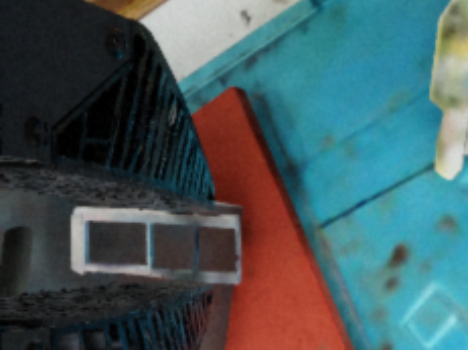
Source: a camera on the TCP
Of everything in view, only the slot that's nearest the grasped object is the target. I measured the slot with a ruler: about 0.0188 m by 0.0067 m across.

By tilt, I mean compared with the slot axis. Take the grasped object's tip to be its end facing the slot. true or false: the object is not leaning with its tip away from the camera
true
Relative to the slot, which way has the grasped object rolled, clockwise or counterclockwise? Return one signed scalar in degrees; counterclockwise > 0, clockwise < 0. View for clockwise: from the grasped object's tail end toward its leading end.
+2
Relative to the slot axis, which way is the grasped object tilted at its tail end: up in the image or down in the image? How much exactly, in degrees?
Up, 9 deg
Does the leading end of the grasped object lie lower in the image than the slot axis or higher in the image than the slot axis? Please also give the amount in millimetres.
Higher, 9.3 mm
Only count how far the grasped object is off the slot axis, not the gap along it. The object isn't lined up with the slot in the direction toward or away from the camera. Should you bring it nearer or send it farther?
Nearer
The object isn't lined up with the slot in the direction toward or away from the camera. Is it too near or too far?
Too far
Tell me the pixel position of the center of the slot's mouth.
x=15, y=270
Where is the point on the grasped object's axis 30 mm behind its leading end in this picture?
x=210, y=248
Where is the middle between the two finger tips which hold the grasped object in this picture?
x=193, y=246
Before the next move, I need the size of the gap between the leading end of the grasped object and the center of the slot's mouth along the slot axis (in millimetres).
5.6 mm
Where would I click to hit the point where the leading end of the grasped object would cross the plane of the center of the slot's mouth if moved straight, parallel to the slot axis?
x=54, y=234
